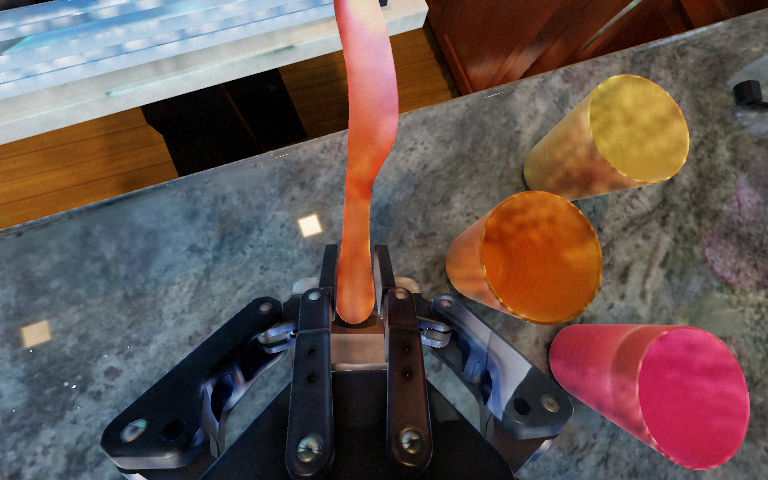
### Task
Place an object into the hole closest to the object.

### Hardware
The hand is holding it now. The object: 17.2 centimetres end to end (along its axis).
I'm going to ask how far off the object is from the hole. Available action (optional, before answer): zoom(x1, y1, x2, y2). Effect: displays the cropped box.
zoom(230, 210, 430, 410)
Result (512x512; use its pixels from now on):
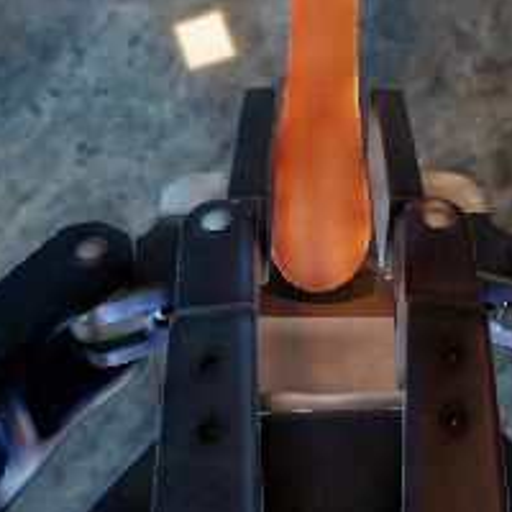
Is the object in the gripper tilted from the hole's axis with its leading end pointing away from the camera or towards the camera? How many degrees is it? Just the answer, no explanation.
5° away
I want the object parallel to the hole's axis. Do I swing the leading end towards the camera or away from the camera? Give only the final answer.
Towards
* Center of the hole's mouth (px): (319, 285)
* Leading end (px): (316, 282)
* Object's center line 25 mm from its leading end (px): (321, 202)
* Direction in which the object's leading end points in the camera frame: [-0.09, 0.88, 0.46]
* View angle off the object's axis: 46°
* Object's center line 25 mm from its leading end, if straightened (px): (322, 197)
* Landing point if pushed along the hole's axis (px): (316, 285)
